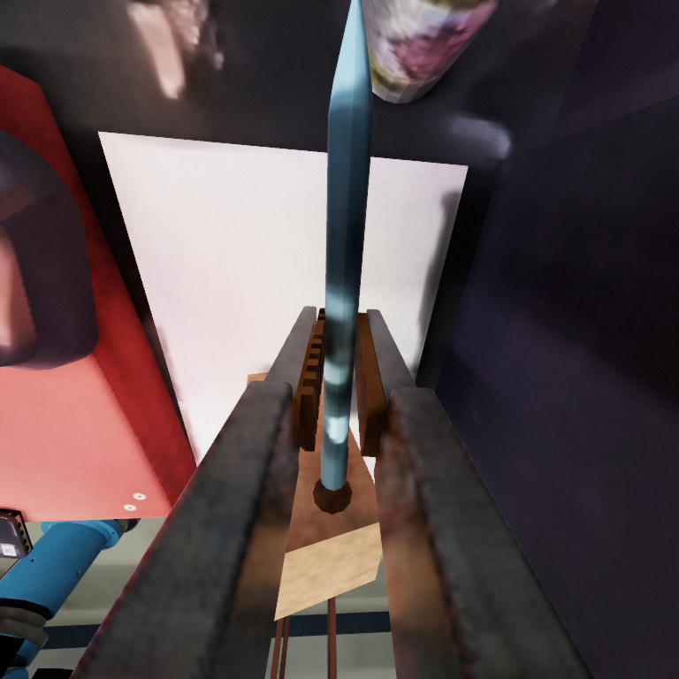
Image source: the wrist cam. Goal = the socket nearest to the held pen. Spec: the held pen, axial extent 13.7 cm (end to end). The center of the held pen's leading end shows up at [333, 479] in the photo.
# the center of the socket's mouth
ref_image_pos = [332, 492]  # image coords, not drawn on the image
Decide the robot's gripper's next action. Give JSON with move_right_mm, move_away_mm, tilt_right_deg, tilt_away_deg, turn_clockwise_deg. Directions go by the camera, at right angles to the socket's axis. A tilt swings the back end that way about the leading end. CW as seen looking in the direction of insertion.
{"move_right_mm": -0.1, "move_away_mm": -4.3, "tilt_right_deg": 0, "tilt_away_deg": -1, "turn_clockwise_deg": 0}
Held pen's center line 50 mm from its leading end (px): [338, 385]
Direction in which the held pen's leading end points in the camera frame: [-0.04, 0.91, 0.42]
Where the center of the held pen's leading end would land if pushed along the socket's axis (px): [333, 482]
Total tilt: 1 deg
